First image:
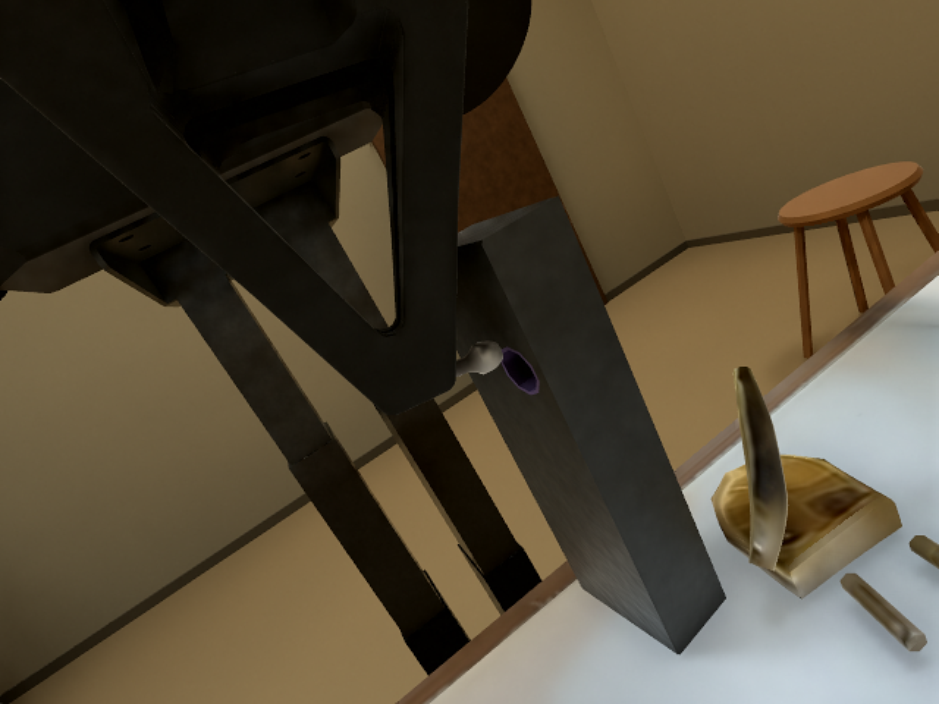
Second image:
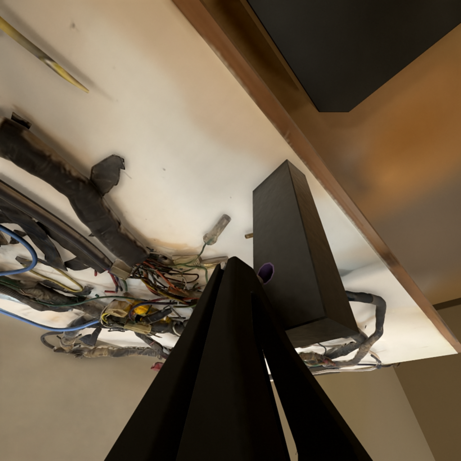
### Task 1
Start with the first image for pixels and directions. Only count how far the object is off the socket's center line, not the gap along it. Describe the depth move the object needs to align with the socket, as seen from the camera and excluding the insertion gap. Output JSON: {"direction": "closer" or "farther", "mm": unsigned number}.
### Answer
{"direction": "farther", "mm": 3.5}
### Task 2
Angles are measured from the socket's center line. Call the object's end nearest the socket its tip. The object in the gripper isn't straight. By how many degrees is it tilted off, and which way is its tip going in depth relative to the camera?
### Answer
5.8°, tip toward the camera
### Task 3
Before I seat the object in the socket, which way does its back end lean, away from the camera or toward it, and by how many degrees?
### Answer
Away from the camera, by 5.8 degrees.
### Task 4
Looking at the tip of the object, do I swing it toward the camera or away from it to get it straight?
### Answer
Away
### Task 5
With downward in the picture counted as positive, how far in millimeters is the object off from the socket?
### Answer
-6.0 mm
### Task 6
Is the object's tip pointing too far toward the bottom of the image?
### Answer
Yes
